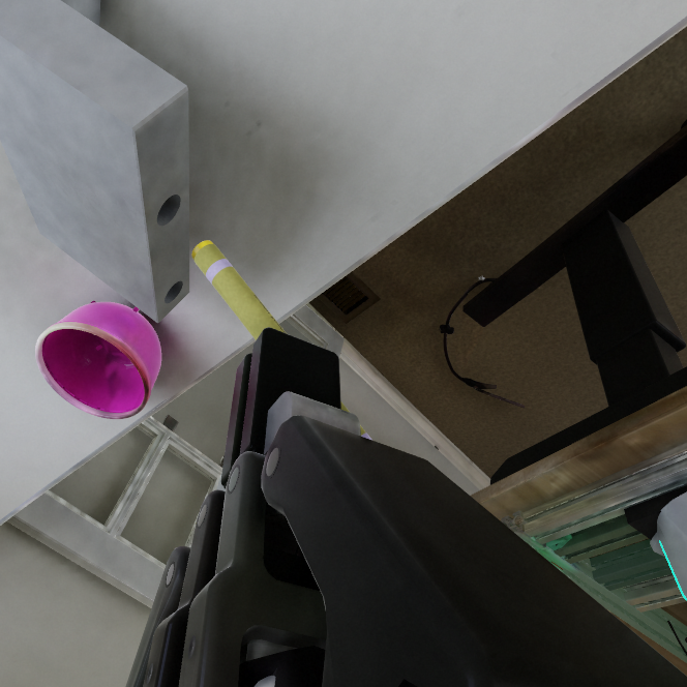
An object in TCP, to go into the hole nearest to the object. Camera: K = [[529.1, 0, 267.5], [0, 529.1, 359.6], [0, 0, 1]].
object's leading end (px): (201, 249)
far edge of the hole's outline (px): (175, 215)
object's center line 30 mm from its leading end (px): (261, 325)
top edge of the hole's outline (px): (179, 195)
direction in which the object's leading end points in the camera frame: [-0.59, -0.76, 0.28]
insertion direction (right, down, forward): [-0.79, -0.59, 0.14]

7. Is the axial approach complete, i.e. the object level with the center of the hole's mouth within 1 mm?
no
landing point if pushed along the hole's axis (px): (164, 222)
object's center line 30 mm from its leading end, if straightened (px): (283, 308)

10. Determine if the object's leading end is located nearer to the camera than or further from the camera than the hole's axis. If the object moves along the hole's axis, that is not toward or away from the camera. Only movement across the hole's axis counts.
further

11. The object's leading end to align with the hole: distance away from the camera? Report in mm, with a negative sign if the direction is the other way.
-2.1

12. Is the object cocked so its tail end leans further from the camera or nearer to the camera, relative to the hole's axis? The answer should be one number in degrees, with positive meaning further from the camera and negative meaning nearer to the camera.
-10

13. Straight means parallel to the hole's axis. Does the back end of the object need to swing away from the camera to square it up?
Yes

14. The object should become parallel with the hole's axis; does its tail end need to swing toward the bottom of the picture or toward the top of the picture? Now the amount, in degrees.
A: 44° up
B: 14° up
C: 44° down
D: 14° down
B

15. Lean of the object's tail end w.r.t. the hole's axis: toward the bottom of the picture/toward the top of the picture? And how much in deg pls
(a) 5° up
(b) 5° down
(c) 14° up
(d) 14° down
d
